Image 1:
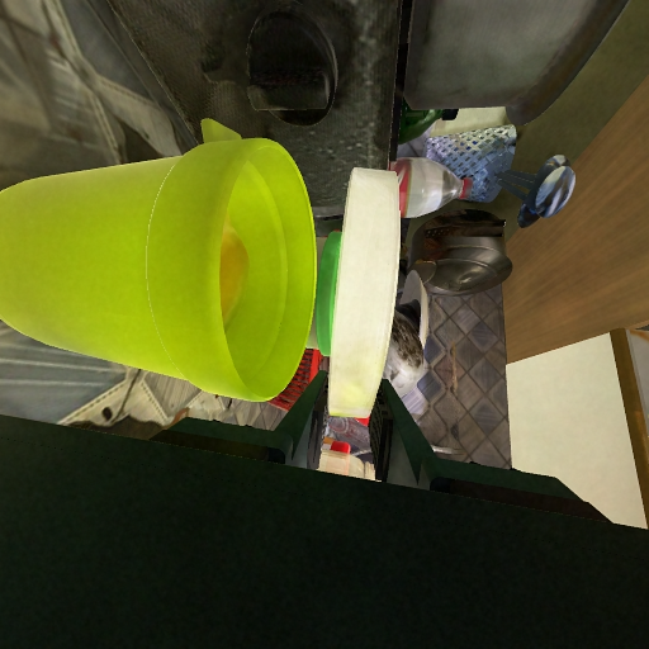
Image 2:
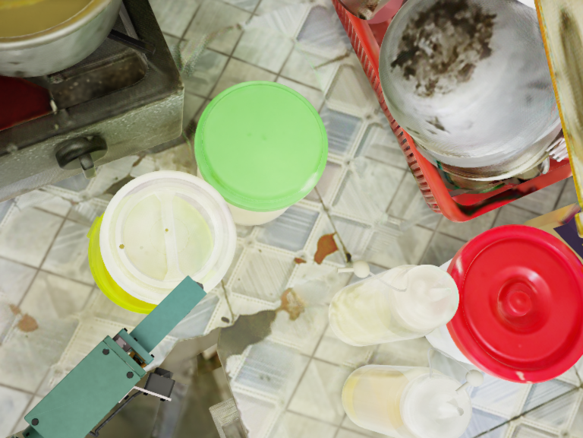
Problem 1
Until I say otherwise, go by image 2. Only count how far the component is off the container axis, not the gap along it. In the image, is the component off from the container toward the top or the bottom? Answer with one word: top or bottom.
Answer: top
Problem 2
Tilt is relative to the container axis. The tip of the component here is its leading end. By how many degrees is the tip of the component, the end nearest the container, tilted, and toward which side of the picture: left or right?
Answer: 4.8° to the left
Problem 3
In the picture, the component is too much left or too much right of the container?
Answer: Too much right
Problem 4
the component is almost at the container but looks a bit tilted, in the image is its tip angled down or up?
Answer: its tip is angled down.
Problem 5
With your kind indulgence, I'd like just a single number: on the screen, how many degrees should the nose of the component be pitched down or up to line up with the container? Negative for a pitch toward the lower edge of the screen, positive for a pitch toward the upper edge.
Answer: +3.8°
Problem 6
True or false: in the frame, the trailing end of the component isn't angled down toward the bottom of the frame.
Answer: True
